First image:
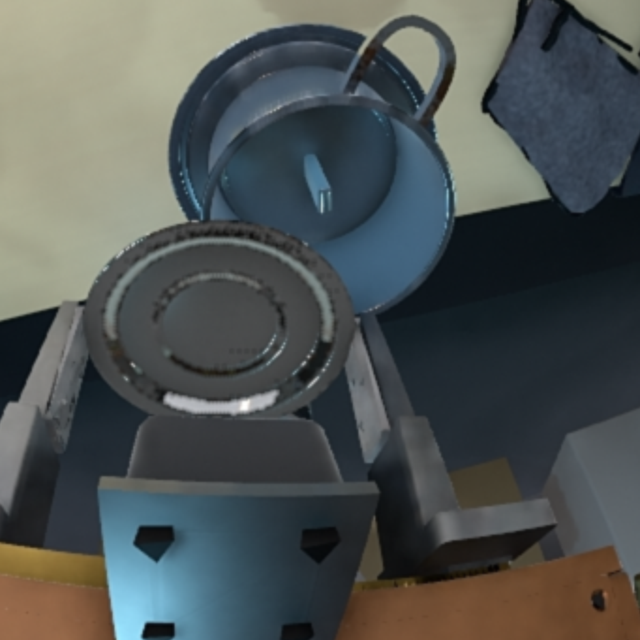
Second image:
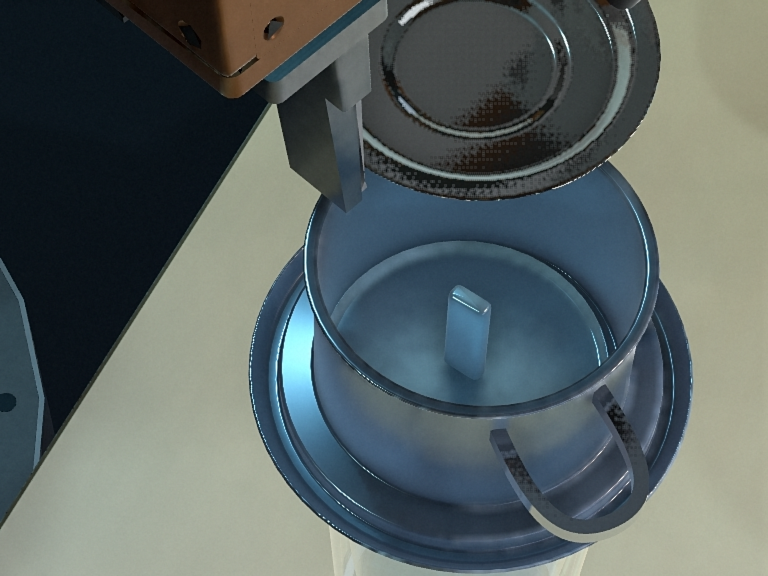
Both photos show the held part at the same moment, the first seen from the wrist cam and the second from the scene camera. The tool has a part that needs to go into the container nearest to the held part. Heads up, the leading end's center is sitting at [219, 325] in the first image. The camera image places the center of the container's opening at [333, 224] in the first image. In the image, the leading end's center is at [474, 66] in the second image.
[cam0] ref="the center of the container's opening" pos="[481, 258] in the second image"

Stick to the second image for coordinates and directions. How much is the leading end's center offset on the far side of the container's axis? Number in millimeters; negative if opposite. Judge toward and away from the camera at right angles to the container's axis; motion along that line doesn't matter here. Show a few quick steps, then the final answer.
The second image: leading end at [474, 66], container at [481, 258]
The first image: leading end at [219, 325], container at [333, 224]
Let g be the gap along the axis, d the offset away from the second image's camera, and s the offset to the right in the second image
s ≈ -4.7 mm
In the second image it looks 38.8 mm out along the axis: 0.52 g + 0.86 d + 0.01 s = 38.8
In the first image it looks -39.3 mm across the axis (right is positive): -0.98 d - 0.19 s = -39.3
Solving: g = 6.9 mm, d = 41.0 mm
Answer: 41.0
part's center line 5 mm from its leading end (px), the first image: [218, 337]
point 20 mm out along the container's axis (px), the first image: [349, 266]
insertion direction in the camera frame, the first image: [0.01, -0.61, 0.79]
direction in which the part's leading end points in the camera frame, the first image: [0.01, -0.61, 0.79]
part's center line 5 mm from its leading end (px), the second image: [476, 51]
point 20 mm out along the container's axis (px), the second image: [486, 204]
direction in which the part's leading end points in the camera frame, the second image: [-0.02, 0.51, 0.86]
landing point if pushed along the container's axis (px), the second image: [473, 86]
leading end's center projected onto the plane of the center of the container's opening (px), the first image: [219, 309]

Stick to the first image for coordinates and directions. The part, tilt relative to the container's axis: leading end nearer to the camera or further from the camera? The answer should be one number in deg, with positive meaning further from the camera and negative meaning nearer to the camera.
0
